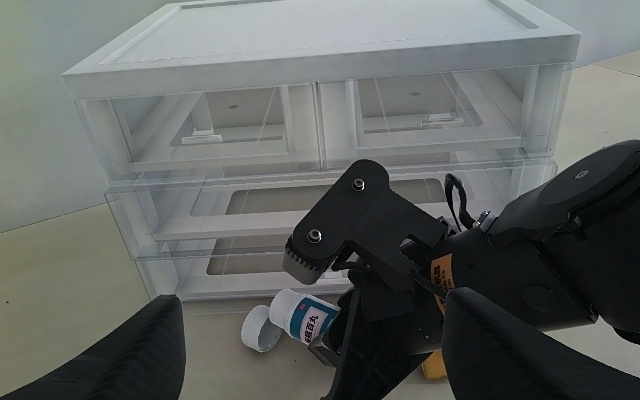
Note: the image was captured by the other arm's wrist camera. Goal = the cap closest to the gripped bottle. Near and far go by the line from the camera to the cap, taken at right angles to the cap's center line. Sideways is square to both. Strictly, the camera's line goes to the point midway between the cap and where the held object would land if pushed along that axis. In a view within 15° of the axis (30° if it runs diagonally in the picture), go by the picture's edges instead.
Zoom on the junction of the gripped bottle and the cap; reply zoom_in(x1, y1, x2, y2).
zoom_in(240, 200, 390, 350)
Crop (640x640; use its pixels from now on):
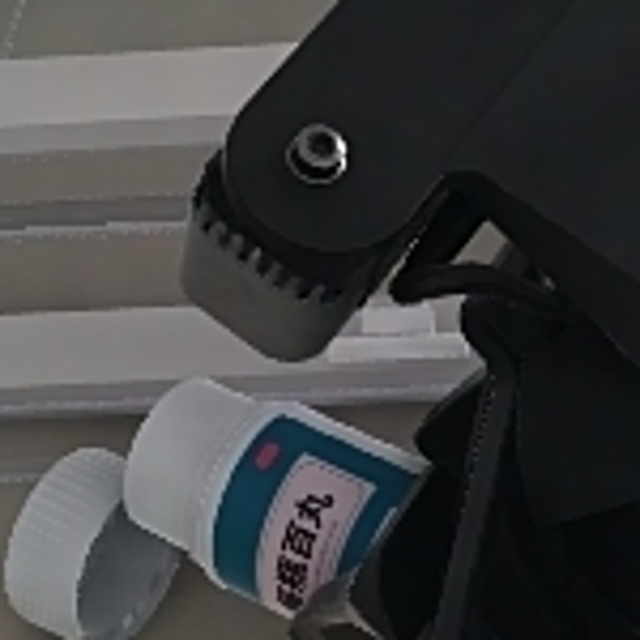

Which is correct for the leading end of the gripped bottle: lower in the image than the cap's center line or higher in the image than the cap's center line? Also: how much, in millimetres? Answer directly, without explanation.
23 mm higher

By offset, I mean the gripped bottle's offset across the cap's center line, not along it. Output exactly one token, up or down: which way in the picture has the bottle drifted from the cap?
up

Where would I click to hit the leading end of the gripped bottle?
(175, 452)

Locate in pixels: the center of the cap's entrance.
(132, 564)

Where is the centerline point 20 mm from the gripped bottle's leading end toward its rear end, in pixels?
(256, 491)

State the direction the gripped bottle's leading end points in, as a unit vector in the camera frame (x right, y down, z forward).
[-0.82, -0.25, 0.52]

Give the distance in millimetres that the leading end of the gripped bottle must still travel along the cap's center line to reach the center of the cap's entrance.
3 mm

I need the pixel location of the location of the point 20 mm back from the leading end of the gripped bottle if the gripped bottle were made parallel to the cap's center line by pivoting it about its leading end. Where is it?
(258, 488)

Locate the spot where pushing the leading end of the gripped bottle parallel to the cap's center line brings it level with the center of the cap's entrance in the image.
(163, 447)
